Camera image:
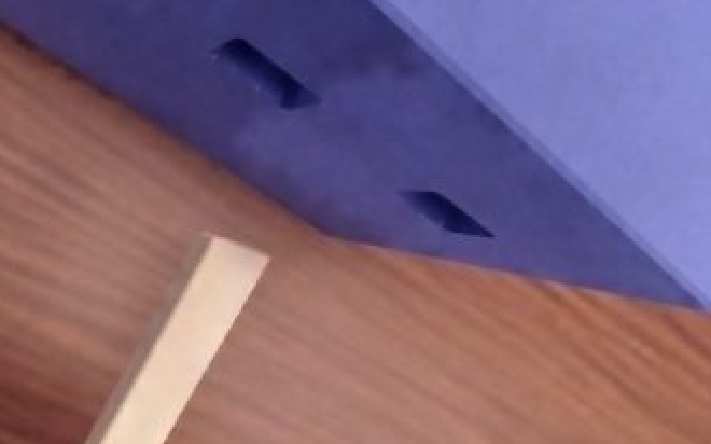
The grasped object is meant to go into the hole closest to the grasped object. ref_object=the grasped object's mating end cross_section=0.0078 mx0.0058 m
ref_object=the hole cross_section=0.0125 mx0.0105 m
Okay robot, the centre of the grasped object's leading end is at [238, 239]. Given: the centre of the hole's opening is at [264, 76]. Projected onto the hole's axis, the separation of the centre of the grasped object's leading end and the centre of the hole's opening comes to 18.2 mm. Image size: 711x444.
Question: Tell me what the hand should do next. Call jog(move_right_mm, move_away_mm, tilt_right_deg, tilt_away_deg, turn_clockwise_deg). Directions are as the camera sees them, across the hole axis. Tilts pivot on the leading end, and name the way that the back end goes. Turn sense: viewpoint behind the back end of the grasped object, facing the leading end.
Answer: jog(-6.5, 5.5, 0, 2, -1)
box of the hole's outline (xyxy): [208, 35, 324, 110]
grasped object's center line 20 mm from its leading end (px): [159, 385]
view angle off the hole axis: 72.2 degrees
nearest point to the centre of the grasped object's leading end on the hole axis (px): [190, 216]
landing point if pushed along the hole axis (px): [320, 90]
